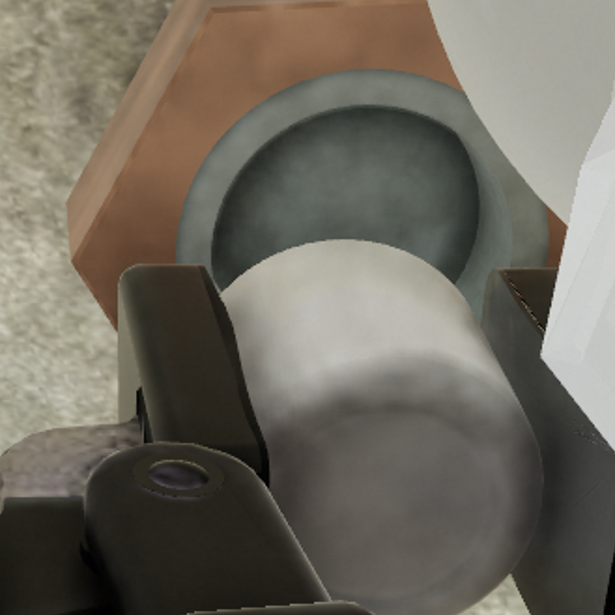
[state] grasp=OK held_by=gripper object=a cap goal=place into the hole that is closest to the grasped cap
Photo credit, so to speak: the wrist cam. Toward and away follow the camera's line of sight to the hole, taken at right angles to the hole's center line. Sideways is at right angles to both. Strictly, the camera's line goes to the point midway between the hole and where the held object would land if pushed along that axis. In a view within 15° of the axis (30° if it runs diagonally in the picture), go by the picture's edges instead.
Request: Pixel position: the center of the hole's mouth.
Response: (361, 251)
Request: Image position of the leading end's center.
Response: (334, 375)
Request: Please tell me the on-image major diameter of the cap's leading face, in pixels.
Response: 301
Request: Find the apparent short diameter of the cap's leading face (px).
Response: 264
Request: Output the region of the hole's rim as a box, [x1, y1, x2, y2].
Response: [211, 105, 512, 391]
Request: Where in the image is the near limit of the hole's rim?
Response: (291, 124)
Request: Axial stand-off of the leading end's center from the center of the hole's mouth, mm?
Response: 23 mm
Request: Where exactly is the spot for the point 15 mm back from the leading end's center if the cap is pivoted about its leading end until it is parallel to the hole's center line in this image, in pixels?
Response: (362, 434)
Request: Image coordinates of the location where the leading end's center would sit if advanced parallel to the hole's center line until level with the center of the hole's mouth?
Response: (298, 300)
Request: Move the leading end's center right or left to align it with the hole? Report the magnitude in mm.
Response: 8 mm right
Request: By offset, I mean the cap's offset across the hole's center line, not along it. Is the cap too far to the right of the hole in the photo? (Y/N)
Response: N
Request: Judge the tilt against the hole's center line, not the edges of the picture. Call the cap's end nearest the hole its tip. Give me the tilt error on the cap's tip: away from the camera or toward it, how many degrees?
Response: Toward the camera, 6°
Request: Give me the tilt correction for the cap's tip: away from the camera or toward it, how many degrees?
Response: Away from the camera, 6°
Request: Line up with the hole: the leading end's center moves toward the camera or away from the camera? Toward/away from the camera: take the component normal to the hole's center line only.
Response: toward
